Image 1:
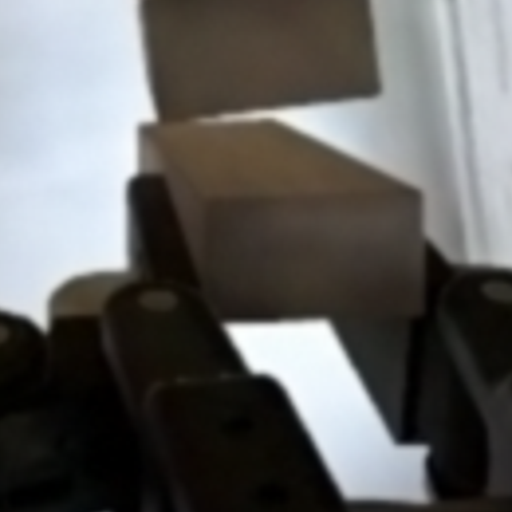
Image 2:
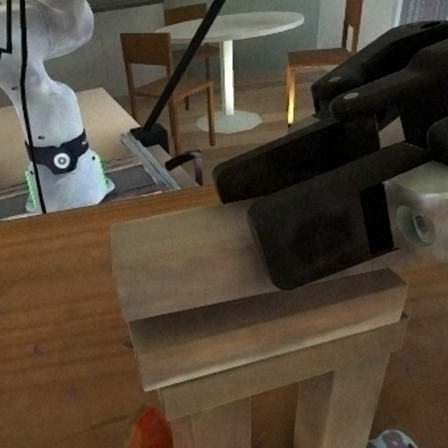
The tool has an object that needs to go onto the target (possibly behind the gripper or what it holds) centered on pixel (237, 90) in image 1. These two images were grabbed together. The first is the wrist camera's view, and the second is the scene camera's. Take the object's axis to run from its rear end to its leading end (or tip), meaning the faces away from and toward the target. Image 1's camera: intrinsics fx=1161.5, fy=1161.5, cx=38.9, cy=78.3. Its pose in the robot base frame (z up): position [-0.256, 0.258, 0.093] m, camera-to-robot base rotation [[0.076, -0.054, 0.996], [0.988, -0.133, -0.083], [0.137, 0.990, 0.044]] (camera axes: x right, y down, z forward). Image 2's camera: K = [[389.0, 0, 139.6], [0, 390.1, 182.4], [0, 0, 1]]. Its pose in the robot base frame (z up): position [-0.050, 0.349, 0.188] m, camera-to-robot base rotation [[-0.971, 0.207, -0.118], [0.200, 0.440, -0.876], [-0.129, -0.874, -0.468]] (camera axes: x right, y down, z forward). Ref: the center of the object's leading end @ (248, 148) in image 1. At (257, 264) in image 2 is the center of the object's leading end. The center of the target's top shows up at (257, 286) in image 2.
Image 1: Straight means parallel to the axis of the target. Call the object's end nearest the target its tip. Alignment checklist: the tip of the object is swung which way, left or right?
right
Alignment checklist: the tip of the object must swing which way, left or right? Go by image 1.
left
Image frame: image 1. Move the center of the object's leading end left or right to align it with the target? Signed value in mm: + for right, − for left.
0
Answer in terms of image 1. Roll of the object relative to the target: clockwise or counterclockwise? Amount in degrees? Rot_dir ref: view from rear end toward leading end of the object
5° clockwise
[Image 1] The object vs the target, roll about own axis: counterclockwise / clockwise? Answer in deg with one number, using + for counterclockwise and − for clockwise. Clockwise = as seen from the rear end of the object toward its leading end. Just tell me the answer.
-5
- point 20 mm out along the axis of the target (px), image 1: (255, 228)
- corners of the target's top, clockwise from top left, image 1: (145, 86), (290, 66), (388, 97), (154, 128)
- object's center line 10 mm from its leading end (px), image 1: (249, 217)
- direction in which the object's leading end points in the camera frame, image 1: [-0.03, -1.00, -0.07]
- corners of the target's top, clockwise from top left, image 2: (118, 287), (348, 231), (412, 284), (134, 358)
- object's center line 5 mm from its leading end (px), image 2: (256, 248)
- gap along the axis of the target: 8 mm
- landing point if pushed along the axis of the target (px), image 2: (256, 287)
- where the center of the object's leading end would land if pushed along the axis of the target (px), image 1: (240, 90)
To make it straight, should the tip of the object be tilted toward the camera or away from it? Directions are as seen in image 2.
The tip should be tilted 5° away from the camera.
